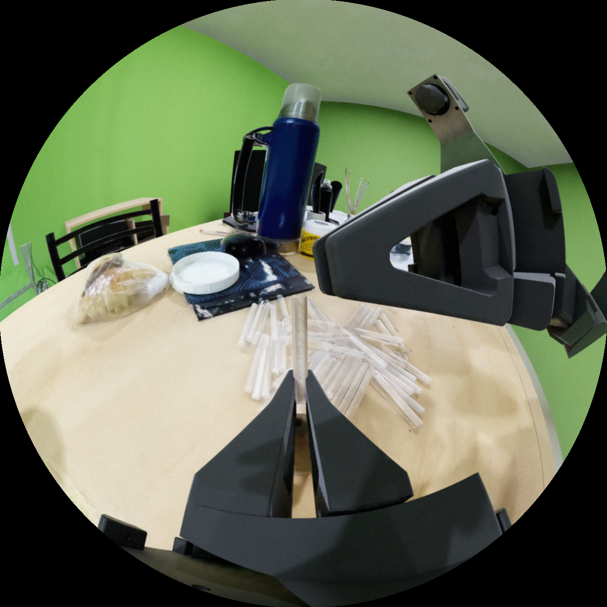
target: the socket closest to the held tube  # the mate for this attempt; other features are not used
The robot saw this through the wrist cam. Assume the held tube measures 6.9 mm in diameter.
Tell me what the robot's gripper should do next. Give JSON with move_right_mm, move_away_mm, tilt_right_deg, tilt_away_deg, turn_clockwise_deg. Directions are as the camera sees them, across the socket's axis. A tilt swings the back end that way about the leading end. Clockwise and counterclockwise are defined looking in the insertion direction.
{"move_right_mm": -3.2, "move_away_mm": -0.4, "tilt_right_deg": 1, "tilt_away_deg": 3, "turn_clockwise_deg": 0}
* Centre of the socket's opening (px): [295, 422]
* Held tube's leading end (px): [301, 400]
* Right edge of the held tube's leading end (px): [308, 400]
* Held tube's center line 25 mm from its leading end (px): [300, 358]
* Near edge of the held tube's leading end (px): [301, 405]
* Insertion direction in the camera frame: [-0.01, 0.99, 0.17]
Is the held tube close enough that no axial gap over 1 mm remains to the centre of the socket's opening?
No
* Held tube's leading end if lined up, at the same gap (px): [294, 401]
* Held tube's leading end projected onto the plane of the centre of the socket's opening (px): [301, 422]
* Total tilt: 4°
